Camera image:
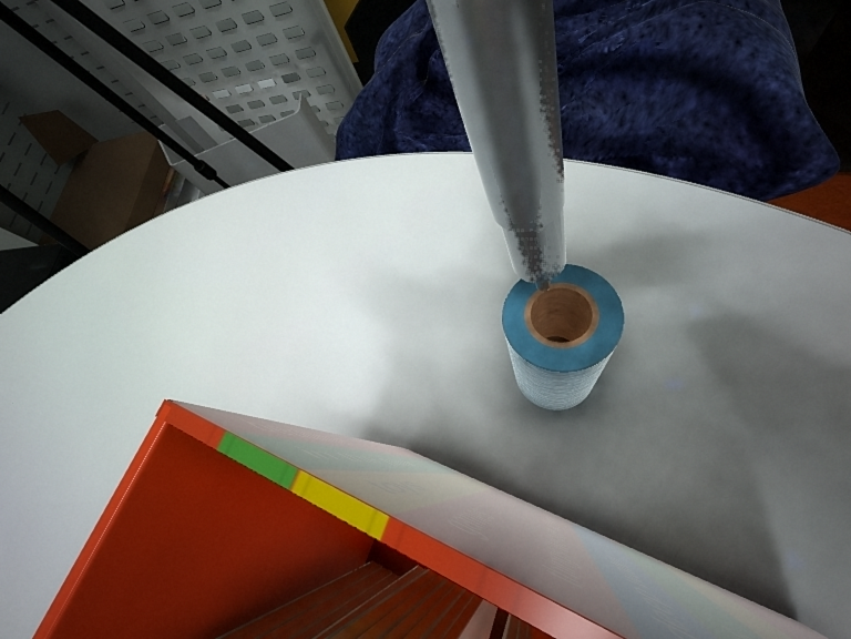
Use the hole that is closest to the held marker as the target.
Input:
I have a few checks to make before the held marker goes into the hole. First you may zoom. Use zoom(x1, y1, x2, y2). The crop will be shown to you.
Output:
zoom(460, 140, 700, 380)
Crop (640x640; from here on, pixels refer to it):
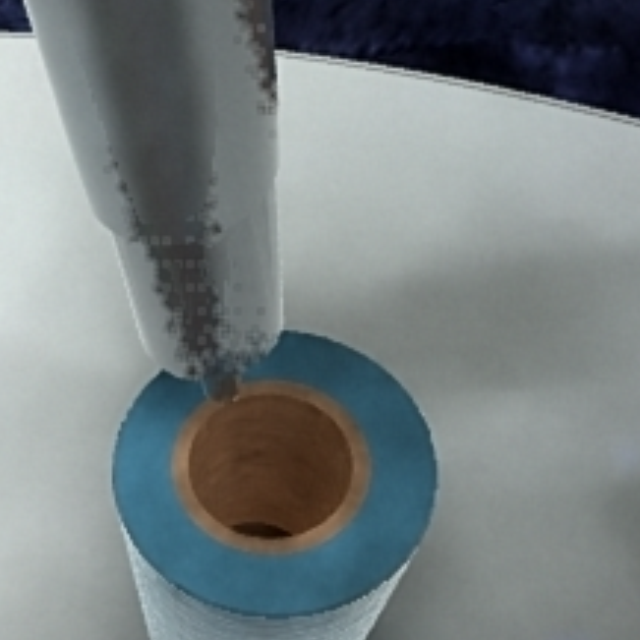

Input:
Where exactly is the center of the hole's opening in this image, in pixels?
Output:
(268, 464)

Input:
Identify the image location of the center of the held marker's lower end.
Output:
(222, 393)

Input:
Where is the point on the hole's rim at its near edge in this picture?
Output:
(264, 538)

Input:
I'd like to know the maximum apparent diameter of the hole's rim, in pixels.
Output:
165

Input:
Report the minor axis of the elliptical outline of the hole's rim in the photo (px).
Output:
145

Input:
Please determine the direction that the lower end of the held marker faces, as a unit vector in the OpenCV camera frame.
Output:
[0.34, 0.40, 0.85]

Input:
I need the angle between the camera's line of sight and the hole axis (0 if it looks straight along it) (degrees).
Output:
22

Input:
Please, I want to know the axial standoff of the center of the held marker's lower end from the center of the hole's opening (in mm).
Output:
5.7

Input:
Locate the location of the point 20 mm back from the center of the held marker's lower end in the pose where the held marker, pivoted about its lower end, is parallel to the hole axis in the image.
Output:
(224, 245)

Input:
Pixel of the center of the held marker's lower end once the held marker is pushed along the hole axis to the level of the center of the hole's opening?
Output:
(222, 424)

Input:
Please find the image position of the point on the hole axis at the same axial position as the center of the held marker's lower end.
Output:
(272, 435)

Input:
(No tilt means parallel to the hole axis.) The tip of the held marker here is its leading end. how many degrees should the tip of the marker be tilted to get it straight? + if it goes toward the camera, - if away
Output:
-2°

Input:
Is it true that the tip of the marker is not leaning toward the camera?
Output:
No

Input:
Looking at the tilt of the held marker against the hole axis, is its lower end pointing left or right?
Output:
Right

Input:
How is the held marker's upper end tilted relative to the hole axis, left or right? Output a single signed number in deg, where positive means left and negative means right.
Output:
5

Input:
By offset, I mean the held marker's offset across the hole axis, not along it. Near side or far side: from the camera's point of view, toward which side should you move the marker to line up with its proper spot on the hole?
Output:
Near side
